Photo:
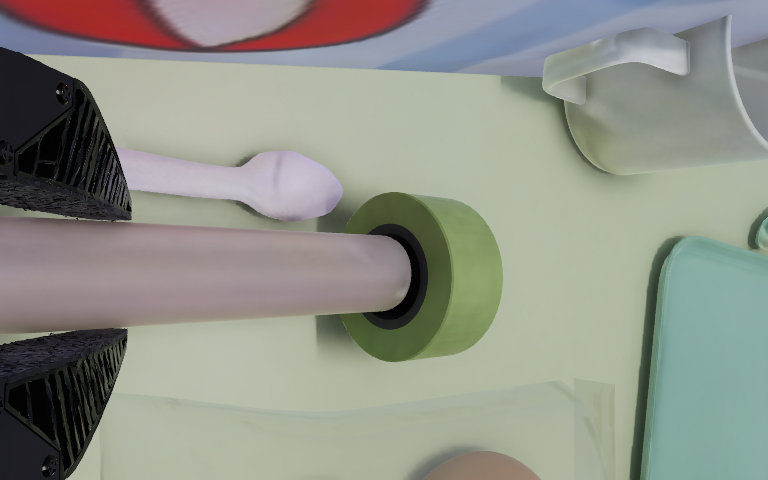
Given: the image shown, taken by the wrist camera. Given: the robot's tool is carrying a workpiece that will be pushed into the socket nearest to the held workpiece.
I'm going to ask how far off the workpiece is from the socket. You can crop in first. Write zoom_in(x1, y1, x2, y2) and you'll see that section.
zoom_in(170, 80, 510, 420)
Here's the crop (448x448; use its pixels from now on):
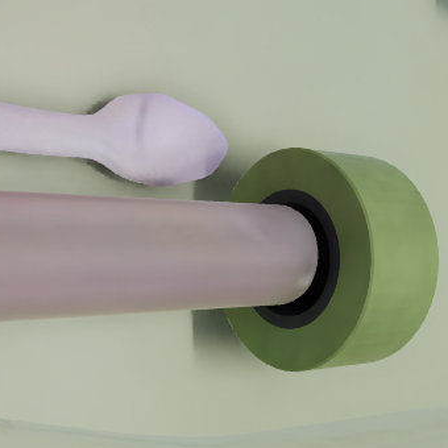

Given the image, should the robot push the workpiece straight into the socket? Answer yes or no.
Yes. It's lined up and straight, so push it straight in.
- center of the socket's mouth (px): (286, 258)
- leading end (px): (284, 254)
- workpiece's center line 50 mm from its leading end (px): (152, 255)
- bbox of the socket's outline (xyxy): [247, 202, 329, 316]
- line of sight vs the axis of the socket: 45 deg
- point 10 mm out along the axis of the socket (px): (262, 258)
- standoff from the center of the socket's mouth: 1.4 mm
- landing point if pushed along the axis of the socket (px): (287, 254)
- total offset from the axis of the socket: 1.3 mm
